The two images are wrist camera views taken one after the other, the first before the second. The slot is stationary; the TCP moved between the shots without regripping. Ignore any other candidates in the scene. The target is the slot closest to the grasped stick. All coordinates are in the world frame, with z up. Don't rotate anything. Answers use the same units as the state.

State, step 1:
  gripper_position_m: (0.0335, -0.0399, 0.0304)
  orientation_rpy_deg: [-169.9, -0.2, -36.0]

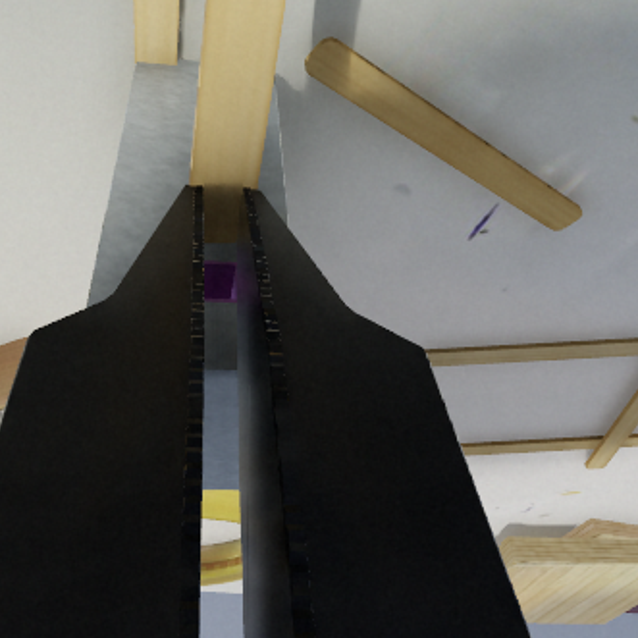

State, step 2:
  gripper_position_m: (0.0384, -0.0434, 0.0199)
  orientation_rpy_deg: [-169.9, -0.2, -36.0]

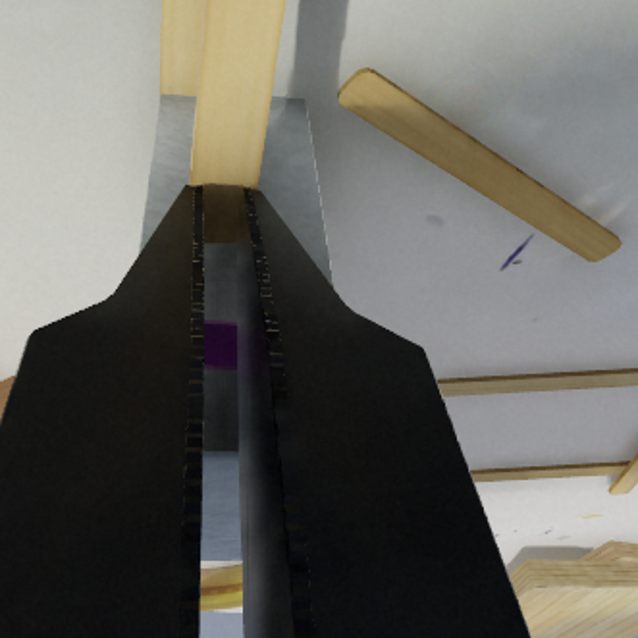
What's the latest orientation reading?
[-169.9, -0.2, -36.0]

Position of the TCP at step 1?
(0.0335, -0.0399, 0.0304)
